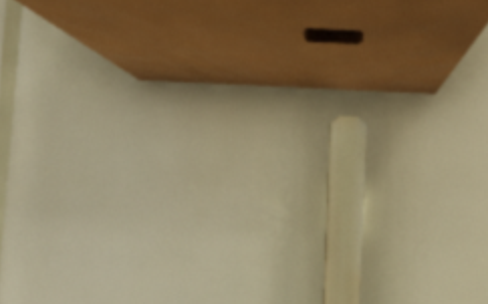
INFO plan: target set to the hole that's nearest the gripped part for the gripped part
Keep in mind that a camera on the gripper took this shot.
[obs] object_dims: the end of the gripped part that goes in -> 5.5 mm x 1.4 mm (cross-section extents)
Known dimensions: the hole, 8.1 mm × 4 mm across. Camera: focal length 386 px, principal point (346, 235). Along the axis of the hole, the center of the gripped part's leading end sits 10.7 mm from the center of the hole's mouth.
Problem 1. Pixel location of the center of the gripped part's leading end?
(348, 117)
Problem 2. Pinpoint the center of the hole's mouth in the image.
(333, 36)
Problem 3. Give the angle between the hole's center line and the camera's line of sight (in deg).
66°
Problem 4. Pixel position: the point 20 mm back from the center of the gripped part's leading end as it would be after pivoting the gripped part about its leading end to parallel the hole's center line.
(342, 260)
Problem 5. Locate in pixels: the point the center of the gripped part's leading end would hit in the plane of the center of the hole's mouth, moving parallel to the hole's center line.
(352, 37)
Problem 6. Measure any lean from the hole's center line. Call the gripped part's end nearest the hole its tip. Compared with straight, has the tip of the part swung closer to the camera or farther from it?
closer
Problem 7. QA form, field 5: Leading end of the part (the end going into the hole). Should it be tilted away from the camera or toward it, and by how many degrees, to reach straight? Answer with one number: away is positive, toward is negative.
5°
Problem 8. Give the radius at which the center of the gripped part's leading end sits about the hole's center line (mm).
2.6 mm
